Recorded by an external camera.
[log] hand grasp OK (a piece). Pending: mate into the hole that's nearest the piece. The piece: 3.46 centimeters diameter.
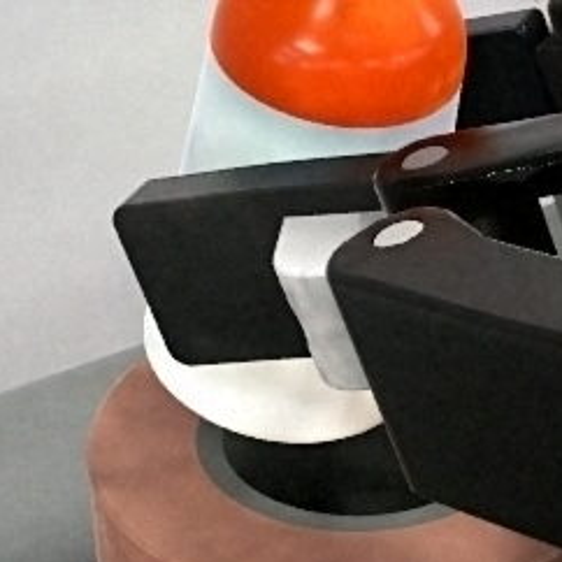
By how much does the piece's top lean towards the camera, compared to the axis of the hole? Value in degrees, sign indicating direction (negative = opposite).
8

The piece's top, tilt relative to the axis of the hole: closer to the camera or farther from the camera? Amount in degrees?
8° closer

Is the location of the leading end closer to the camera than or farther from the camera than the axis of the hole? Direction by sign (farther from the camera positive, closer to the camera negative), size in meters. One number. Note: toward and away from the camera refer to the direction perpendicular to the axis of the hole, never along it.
0.0032

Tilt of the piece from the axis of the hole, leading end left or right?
Left

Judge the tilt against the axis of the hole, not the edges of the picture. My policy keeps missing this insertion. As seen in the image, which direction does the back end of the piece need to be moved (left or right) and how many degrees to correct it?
Left, 11 degrees
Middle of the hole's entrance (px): (361, 432)
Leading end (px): (280, 356)
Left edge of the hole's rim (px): (221, 438)
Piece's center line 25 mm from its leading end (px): (309, 197)
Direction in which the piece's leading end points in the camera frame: [-0.15, 0.73, 0.67]
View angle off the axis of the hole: 55°
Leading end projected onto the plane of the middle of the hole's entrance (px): (283, 421)
